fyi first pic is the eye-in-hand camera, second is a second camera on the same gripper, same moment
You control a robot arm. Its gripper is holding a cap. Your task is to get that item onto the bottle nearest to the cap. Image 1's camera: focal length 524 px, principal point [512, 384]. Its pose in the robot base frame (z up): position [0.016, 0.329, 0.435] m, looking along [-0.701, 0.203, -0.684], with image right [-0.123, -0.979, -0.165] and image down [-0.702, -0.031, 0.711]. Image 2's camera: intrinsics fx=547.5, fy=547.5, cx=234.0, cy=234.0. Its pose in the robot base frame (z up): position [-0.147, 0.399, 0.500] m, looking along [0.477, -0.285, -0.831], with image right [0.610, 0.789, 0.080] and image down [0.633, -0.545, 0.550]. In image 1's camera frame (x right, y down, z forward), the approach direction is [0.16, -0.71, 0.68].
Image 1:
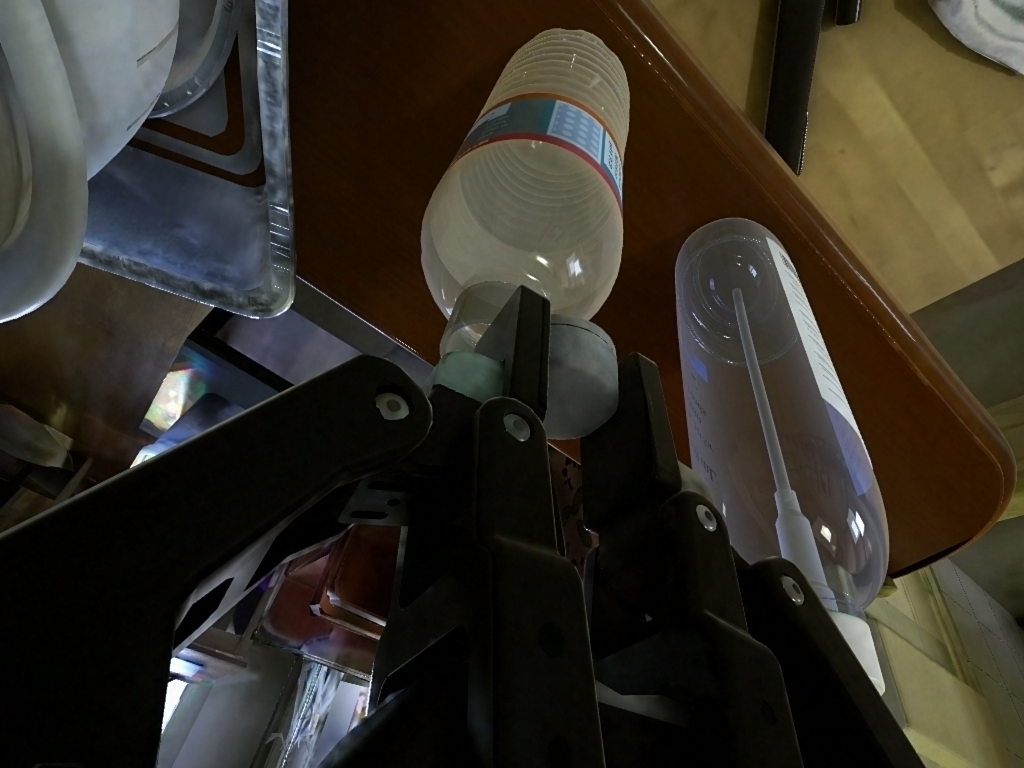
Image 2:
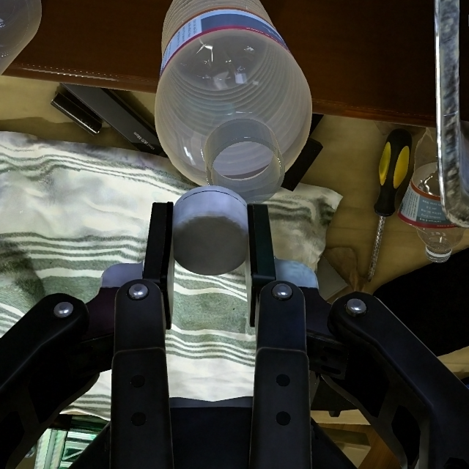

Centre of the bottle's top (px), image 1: [489, 359]
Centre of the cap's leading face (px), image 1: [559, 357]
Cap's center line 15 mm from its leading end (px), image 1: [556, 404]
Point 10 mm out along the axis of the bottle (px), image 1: [481, 387]
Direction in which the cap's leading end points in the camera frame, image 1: [0.09, -0.72, 0.69]
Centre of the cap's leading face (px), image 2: [210, 218]
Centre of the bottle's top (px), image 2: [245, 174]
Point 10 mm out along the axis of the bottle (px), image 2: [249, 188]
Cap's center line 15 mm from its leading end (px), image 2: [210, 245]
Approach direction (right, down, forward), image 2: [-0.08, -0.55, 0.83]
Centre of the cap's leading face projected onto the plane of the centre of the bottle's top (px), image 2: [210, 213]
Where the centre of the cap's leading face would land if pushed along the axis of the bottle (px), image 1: [560, 348]

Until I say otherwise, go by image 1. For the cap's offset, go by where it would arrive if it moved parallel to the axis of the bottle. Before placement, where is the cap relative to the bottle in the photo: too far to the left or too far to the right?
It's too far to the right.

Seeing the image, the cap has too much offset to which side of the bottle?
The right

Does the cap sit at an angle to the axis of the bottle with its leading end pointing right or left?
Left

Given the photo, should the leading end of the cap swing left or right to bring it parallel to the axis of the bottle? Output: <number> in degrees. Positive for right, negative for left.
4.0

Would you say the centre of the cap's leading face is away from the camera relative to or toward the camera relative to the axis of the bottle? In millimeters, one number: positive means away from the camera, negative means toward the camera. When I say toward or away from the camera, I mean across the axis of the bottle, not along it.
-8.9

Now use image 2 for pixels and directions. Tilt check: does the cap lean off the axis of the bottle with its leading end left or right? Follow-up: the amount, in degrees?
Right, 3.6°
